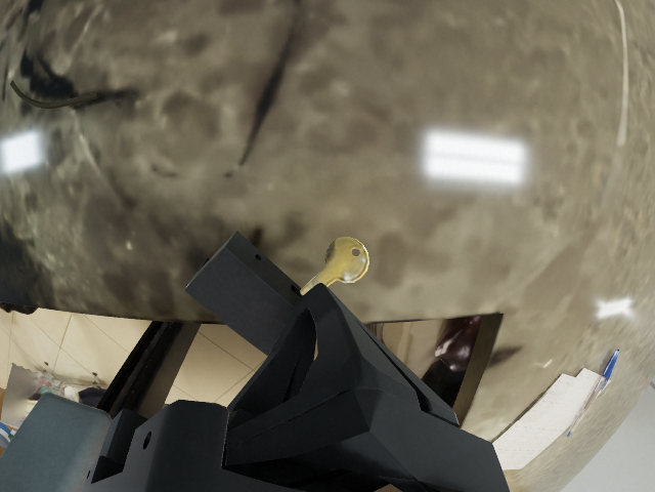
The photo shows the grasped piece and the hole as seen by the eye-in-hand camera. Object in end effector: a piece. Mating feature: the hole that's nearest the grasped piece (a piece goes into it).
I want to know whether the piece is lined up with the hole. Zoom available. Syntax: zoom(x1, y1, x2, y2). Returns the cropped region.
zoom(260, 220, 390, 350)
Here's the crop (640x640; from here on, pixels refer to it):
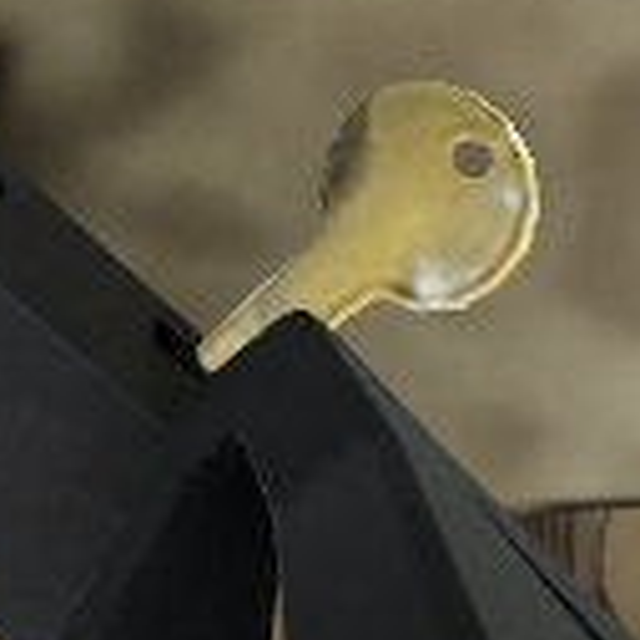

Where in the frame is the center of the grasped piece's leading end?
[217, 379]

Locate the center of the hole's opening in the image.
[211, 378]

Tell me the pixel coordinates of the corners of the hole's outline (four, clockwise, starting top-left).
[156, 315], [271, 415], [265, 439], [148, 338]

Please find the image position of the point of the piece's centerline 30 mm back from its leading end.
[467, 160]

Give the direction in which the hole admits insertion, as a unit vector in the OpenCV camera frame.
[-0.72, 0.55, 0.43]

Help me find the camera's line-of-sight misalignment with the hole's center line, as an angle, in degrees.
55 degrees

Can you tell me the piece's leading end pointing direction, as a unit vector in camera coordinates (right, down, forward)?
[-0.71, 0.65, 0.27]

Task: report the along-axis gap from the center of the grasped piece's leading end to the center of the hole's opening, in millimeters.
4 mm

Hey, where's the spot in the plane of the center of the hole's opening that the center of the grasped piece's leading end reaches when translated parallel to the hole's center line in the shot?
[187, 400]

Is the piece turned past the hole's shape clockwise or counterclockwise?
clockwise

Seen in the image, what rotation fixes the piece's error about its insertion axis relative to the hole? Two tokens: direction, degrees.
anticlockwise 19

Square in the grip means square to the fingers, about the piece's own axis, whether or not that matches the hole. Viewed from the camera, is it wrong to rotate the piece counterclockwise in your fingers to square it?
No

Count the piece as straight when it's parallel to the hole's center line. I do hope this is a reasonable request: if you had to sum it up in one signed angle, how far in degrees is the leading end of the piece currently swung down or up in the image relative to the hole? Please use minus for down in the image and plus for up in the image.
-6°

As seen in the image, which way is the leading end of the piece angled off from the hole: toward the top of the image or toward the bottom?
bottom

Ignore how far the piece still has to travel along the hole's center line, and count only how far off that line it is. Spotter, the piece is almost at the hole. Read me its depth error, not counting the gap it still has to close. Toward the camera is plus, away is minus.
+5 mm

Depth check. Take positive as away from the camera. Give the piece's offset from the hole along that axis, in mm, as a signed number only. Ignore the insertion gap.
-5

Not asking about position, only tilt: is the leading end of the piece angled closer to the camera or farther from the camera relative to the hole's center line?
closer
